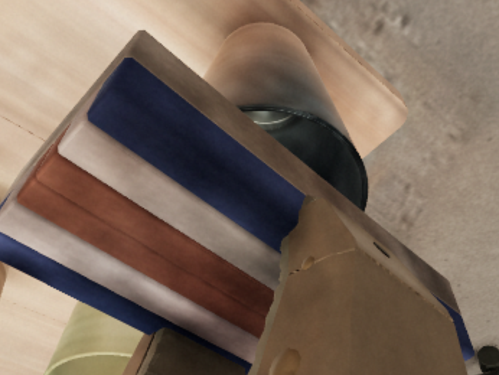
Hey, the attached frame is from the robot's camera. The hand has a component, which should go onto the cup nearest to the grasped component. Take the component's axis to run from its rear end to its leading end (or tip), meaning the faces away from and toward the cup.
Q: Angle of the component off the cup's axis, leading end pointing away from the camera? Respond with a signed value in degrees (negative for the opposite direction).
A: 1
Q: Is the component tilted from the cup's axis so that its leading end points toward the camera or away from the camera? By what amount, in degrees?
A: 1° away
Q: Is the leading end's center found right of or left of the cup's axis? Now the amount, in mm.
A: 1.5 mm left
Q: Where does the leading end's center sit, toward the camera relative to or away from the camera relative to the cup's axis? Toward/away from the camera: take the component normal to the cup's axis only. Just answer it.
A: toward
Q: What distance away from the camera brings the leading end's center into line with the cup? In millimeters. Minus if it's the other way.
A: 5.9
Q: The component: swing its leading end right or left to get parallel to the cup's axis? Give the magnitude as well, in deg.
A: 1° left
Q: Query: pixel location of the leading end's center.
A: (257, 231)
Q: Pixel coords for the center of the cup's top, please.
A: (262, 201)
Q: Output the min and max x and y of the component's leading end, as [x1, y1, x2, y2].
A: [19, 24, 449, 351]
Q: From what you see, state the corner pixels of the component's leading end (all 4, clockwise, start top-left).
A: (142, 24), (449, 279), (325, 351), (19, 171)
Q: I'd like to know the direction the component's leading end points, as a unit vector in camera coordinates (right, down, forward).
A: [-0.03, -0.62, 0.78]
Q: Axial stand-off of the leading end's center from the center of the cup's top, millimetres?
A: 21.0 mm
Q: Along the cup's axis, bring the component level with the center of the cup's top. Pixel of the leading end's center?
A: (258, 188)
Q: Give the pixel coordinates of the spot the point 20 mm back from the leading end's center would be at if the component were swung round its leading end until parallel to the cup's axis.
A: (257, 281)
